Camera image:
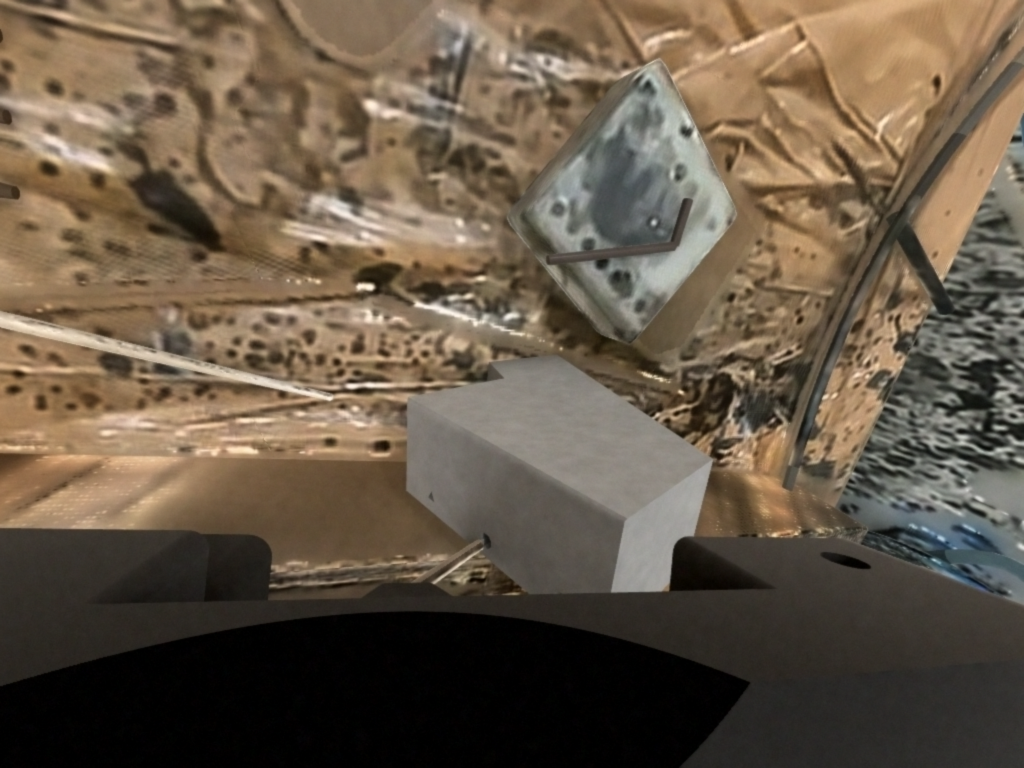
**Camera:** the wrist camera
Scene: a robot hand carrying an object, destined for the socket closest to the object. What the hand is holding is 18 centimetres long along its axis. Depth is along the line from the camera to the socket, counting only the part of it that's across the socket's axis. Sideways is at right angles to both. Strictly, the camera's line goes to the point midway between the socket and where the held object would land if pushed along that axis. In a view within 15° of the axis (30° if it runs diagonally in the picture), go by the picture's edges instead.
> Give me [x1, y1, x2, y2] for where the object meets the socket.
[400, 500, 530, 630]
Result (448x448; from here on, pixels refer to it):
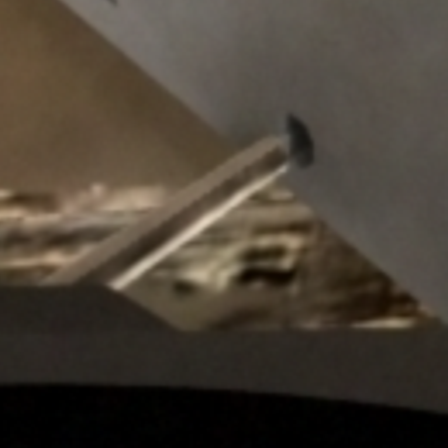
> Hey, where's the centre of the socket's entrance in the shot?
(296, 141)
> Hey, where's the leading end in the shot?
(281, 149)
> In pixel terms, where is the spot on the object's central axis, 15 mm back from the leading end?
(165, 227)
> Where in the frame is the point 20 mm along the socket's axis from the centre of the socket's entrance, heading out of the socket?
(119, 236)
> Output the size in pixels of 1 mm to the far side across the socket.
5.9
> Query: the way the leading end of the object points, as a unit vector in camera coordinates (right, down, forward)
[0.61, -0.16, 0.78]
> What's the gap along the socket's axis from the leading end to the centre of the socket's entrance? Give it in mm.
1.6 mm
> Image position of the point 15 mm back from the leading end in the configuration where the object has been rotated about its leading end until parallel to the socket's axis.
(149, 219)
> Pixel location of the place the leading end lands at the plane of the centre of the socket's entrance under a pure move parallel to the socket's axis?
(293, 142)
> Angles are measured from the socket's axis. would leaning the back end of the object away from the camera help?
yes
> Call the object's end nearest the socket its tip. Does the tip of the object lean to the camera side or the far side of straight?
It leans to the far side, by 7°.
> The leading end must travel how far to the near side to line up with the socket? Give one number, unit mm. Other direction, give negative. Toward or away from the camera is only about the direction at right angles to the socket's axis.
+0.5
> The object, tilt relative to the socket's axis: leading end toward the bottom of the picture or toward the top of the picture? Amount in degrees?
5° up
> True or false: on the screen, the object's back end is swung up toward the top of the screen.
False
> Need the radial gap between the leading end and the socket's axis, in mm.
0.5
